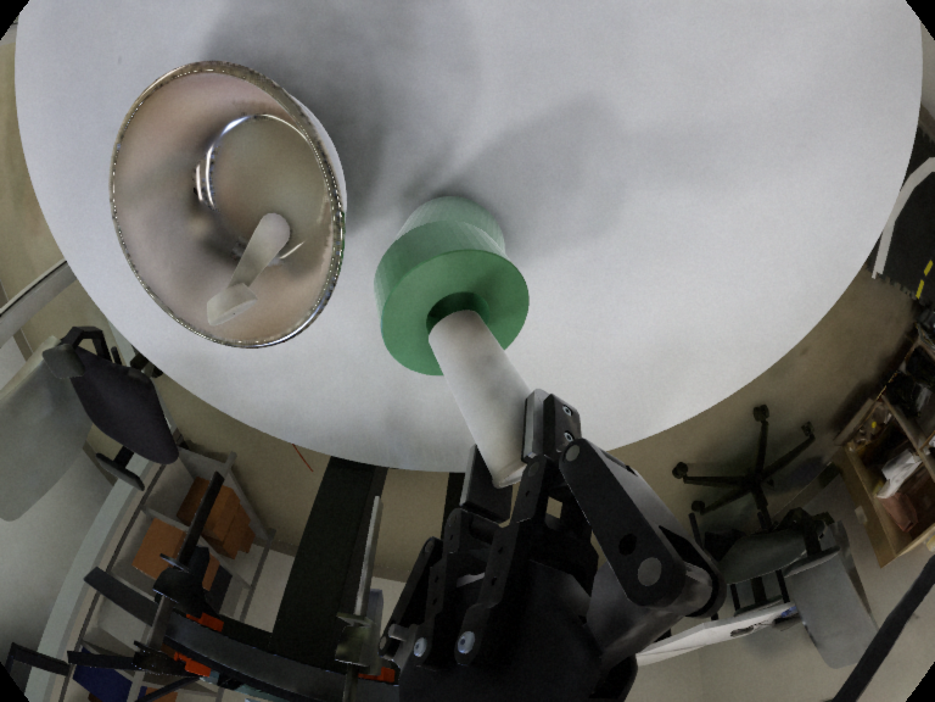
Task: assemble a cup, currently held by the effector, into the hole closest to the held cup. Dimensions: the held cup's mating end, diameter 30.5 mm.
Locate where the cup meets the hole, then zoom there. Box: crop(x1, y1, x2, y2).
crop(300, 230, 570, 500)
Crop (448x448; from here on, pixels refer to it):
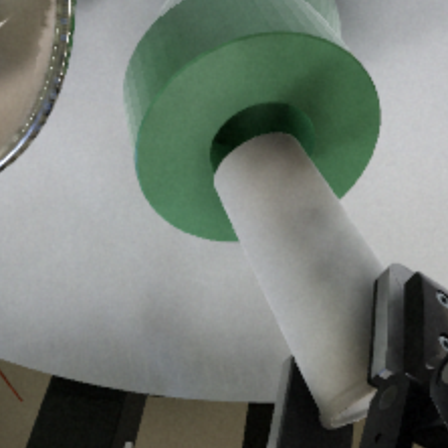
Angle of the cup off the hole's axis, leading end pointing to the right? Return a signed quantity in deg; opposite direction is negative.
-5
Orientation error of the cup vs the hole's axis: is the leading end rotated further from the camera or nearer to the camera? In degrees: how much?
17° nearer
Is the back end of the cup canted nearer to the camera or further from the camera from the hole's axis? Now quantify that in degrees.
17° further
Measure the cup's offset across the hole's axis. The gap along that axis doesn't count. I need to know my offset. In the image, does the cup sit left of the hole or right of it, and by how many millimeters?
Left of it, 3.8 mm
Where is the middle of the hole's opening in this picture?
[263, 149]
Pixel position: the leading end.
[256, 164]
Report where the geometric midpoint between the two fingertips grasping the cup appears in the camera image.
[362, 322]
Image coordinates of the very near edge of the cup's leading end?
[246, 140]
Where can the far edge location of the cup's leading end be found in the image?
[266, 186]
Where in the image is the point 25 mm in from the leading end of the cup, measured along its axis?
[294, 230]
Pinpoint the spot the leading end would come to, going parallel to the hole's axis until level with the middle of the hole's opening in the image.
[251, 152]
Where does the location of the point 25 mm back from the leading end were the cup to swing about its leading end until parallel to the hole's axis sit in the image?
[281, 220]
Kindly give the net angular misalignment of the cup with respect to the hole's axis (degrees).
18
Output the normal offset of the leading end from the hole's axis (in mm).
3.9
